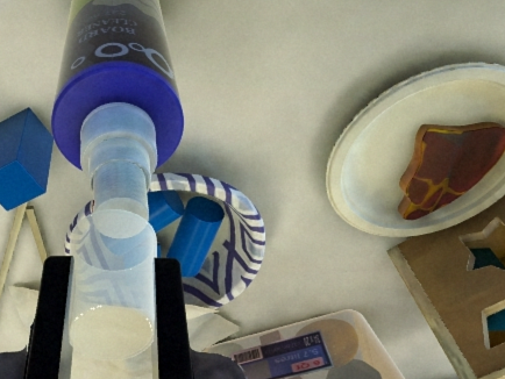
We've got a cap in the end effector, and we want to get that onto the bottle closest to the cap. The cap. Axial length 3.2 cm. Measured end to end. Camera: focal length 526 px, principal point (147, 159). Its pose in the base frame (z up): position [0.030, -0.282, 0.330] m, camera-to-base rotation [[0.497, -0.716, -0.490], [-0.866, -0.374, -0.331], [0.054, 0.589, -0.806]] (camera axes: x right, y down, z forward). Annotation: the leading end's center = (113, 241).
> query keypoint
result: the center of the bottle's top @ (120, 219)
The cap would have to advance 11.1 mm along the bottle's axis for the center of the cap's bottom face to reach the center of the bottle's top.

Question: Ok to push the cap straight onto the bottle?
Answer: No. Shift the cap 2 mm to the right. Then push it straight on.
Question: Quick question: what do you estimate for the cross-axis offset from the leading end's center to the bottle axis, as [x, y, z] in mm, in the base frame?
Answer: [-0.3, -2.6, 0.0]
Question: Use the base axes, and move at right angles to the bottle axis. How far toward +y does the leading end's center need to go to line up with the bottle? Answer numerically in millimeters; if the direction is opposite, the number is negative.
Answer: -3
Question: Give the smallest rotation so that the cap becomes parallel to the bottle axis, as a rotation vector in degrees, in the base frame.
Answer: [2, -1, 0]
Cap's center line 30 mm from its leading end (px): (111, 329)
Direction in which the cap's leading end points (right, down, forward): [-0.04, -0.57, 0.82]
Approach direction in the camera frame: [-0.05, -0.59, 0.81]
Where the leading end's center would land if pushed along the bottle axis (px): (113, 215)
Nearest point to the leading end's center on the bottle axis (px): (121, 245)
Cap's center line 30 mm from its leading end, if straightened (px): (113, 331)
